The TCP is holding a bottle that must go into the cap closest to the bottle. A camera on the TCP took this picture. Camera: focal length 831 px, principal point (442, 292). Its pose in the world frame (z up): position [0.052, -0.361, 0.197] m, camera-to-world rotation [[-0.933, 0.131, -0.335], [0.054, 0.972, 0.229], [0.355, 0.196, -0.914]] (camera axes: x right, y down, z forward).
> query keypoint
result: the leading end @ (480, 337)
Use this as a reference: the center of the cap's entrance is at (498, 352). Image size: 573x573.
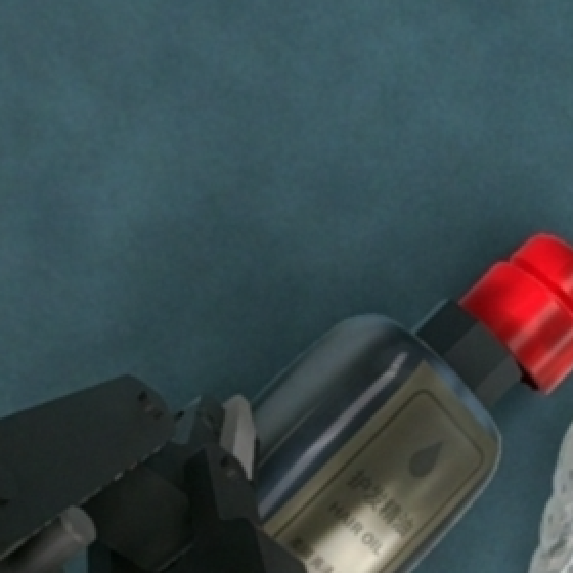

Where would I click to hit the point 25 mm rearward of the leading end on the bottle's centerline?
(405, 413)
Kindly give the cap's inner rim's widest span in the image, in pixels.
112
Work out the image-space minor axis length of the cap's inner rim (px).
15
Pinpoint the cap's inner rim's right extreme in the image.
(539, 391)
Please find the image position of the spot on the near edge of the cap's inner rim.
(504, 347)
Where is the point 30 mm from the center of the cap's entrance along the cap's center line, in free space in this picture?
(414, 440)
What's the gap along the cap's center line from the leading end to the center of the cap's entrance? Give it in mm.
1.9 mm
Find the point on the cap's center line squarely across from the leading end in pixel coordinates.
(493, 357)
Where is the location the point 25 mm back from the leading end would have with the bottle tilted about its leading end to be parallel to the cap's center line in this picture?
(406, 414)
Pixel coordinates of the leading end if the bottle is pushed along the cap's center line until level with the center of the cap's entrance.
(486, 331)
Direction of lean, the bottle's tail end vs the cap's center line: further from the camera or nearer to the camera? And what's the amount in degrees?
4 degrees nearer
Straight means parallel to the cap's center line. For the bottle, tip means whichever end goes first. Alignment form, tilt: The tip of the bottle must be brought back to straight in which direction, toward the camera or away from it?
The tip must be brought back 4° toward the camera.
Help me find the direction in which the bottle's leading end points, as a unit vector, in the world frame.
[-0.81, -0.58, -0.07]
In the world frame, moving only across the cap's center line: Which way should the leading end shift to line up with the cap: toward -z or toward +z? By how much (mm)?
8.3 mm -z
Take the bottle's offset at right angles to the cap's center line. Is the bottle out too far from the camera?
No
